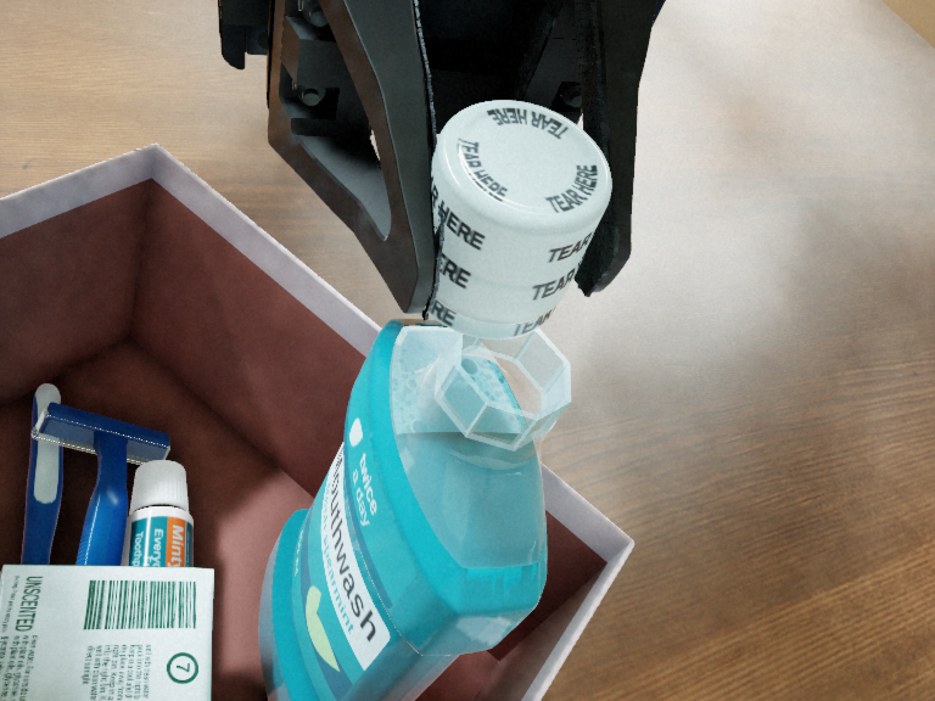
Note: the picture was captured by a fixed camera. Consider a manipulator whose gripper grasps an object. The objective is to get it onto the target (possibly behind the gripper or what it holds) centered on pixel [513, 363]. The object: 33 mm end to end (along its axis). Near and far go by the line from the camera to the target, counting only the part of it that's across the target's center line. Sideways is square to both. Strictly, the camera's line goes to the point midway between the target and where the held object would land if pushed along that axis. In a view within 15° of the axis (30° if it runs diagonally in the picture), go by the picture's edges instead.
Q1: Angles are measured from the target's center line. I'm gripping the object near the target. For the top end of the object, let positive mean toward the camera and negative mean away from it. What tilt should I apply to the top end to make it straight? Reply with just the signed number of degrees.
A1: -10
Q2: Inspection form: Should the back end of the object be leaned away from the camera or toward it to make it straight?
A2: The back end should be leaned 10° away from the camera.
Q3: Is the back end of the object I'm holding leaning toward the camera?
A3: Yes.
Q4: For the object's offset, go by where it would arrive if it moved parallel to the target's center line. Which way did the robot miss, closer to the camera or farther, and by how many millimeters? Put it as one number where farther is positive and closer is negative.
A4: +9.8 mm
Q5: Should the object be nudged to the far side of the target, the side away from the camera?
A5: No
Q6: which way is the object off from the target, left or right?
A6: left
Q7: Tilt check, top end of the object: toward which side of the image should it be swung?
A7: Right
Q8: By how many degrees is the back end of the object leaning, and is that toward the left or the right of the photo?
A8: 5°, toward the left.
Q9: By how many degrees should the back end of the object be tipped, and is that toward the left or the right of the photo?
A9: 5°, toward the right.
